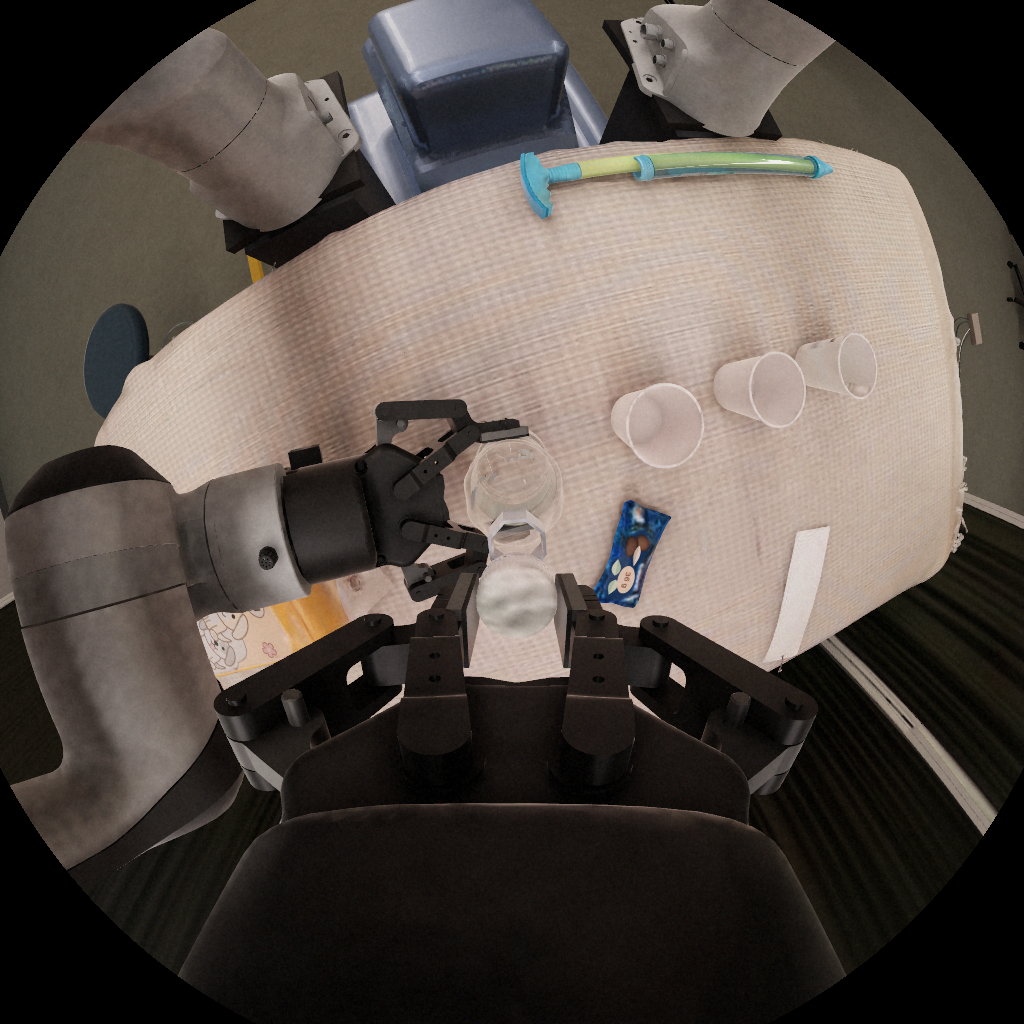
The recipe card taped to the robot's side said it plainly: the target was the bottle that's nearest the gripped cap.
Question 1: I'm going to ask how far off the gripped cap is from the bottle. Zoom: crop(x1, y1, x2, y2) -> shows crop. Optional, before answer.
crop(430, 480, 630, 680)
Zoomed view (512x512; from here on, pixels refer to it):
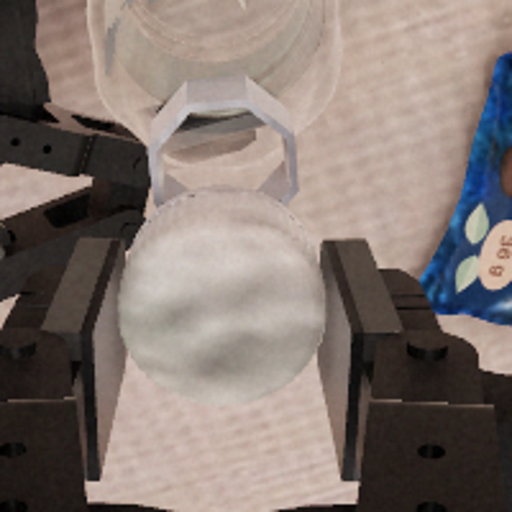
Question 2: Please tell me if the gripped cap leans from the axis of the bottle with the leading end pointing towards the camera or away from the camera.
Away
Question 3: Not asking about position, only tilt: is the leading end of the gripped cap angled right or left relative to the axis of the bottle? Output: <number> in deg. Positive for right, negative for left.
1
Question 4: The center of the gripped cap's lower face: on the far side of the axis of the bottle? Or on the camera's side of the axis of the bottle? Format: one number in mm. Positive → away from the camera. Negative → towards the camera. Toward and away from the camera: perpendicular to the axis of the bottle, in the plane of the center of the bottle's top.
15
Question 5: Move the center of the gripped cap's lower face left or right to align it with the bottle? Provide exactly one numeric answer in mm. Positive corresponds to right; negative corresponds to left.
1
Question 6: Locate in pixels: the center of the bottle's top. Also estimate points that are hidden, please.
(223, 170)
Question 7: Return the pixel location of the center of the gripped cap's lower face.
(222, 276)
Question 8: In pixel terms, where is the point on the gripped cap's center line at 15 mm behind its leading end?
(222, 312)
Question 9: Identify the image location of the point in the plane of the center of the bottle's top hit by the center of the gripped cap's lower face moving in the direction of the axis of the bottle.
(221, 251)
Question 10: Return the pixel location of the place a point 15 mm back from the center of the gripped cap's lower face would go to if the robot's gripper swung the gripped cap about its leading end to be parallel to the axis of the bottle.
(224, 323)
